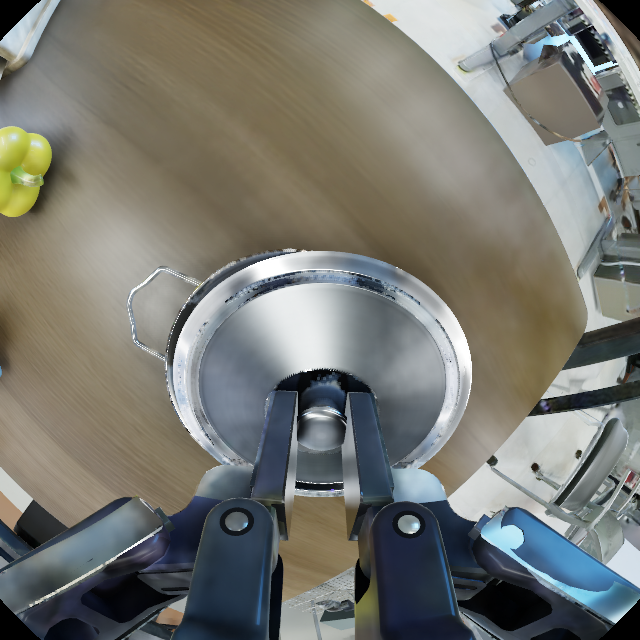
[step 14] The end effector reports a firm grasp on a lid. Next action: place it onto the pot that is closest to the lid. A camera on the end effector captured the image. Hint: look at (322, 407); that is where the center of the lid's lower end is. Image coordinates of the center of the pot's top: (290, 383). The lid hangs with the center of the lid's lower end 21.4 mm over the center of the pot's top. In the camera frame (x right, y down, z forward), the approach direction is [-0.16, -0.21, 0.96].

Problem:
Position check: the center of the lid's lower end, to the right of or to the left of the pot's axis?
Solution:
right
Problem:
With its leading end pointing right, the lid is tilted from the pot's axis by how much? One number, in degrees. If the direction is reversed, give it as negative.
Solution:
12
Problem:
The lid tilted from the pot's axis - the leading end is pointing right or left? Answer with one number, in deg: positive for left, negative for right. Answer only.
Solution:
-12
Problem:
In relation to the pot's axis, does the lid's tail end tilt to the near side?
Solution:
no
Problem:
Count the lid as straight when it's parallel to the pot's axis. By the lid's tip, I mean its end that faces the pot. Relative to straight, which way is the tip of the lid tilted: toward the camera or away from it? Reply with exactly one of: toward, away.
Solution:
toward
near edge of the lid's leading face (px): (284, 256)
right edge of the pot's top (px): (411, 351)
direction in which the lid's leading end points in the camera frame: [0.01, -0.38, 0.93]
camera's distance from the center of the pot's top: 11.3 cm
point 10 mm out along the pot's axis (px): (292, 394)
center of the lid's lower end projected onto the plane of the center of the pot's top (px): (312, 380)
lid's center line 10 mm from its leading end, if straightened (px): (327, 424)
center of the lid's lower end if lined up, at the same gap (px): (295, 410)
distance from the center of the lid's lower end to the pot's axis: 8.5 mm
